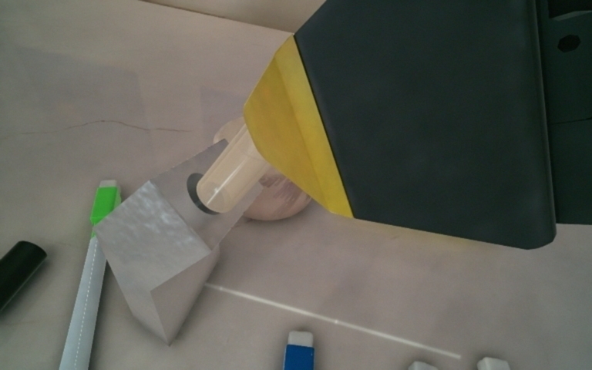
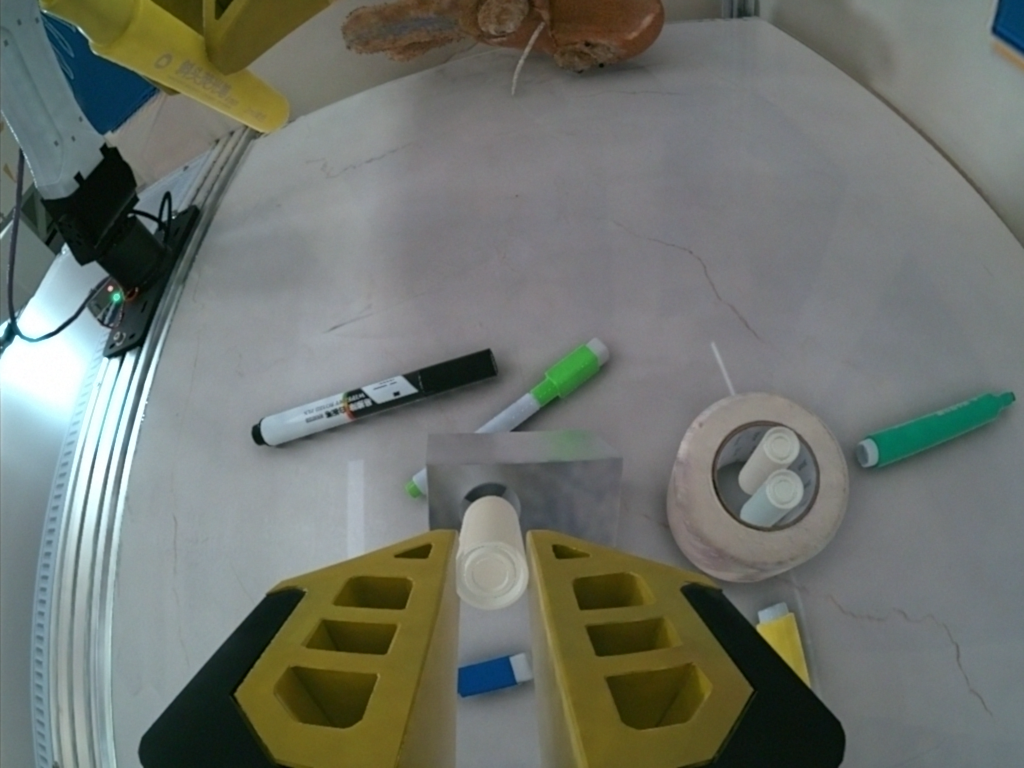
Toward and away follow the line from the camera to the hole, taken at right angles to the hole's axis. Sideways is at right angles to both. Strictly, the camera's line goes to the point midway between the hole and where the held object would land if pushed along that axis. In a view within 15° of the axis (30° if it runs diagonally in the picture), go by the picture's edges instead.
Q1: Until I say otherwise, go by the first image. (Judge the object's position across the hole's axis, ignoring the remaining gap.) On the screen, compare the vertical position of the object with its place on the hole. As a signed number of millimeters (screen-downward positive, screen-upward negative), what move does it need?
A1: -2.4 mm
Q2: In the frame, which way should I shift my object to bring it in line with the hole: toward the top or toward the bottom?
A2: top
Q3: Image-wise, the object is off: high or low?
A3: Low
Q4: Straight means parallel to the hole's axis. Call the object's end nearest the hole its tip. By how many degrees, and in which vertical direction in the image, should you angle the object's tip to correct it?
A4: 10° up
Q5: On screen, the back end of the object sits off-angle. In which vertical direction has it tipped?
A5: Up
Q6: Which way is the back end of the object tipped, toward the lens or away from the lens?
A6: Toward the lens
